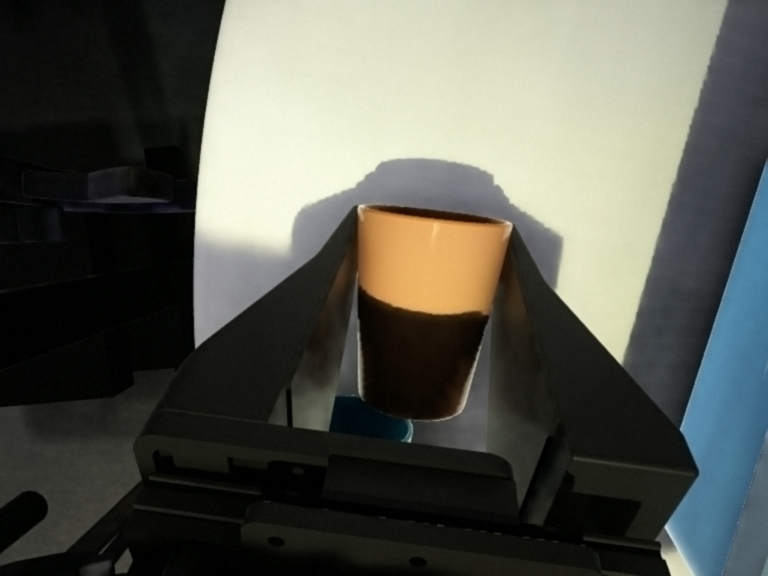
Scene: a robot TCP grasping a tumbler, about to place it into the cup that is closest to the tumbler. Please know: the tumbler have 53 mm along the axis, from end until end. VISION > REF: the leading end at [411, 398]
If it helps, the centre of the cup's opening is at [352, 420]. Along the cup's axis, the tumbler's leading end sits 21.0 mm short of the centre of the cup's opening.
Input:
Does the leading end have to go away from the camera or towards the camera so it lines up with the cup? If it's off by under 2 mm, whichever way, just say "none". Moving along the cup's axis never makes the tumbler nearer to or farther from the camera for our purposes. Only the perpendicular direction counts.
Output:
away
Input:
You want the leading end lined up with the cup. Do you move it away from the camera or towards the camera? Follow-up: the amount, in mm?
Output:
away, 24 mm
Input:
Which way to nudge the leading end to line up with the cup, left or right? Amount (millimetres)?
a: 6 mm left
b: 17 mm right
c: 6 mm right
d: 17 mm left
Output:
d
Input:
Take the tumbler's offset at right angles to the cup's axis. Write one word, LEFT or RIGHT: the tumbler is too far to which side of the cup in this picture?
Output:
RIGHT
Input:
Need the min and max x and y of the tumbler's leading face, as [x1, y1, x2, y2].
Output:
[358, 378, 464, 423]
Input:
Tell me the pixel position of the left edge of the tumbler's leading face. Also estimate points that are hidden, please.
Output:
[358, 392]
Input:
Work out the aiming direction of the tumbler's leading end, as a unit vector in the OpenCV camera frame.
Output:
[-0.11, 0.97, 0.20]
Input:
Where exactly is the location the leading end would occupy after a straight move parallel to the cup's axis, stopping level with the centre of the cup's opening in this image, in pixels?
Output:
[401, 464]
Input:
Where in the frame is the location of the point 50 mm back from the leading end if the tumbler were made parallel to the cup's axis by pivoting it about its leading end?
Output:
[435, 224]
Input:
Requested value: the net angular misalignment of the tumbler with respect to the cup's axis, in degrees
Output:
1°
